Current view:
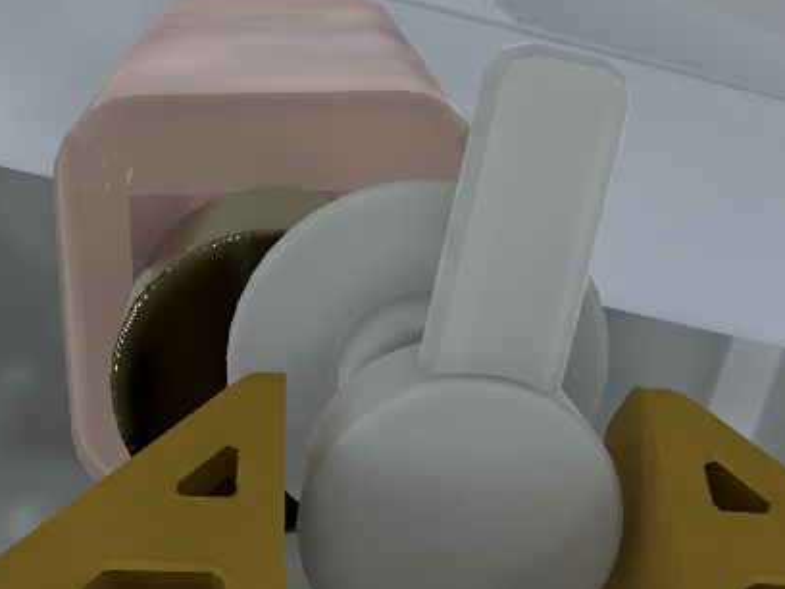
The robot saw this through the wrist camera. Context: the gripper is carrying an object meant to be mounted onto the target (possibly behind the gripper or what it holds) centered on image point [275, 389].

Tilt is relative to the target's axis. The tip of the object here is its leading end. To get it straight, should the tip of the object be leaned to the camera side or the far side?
Lean it 2° to the far side.
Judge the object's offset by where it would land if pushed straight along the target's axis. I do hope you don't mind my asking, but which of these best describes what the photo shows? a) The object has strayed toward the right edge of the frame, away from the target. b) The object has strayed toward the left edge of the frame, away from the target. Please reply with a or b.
a
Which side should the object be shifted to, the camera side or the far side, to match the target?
The far side, 8.2 mm.
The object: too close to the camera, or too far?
Too close
